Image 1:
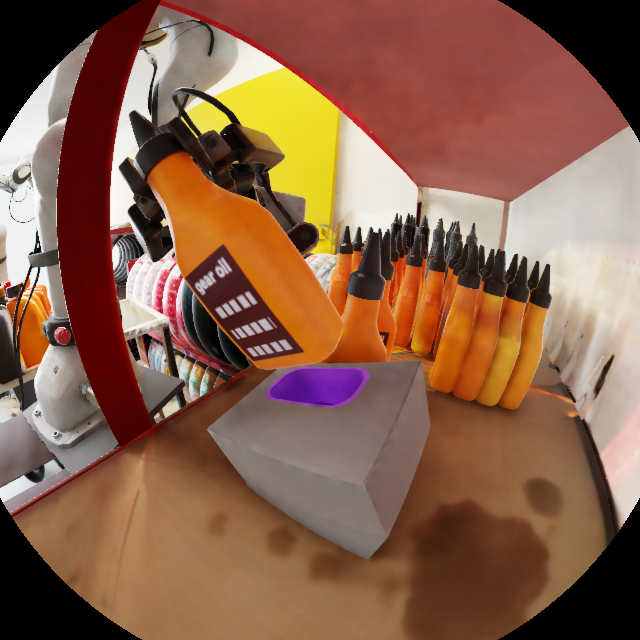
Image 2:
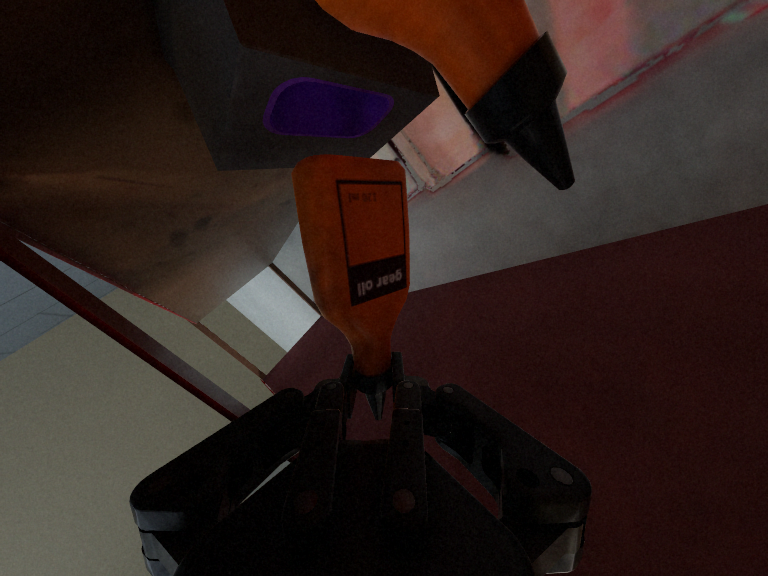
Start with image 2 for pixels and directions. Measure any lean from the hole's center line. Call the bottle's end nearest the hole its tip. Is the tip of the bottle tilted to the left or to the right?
The tip is tilted to the right.

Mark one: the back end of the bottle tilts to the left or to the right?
left

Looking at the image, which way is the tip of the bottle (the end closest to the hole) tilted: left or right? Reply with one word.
right

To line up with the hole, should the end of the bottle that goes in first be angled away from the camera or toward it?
away

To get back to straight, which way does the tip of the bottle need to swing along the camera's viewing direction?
Away from the camera

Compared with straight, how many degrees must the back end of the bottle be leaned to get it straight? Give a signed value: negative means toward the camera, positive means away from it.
-8°
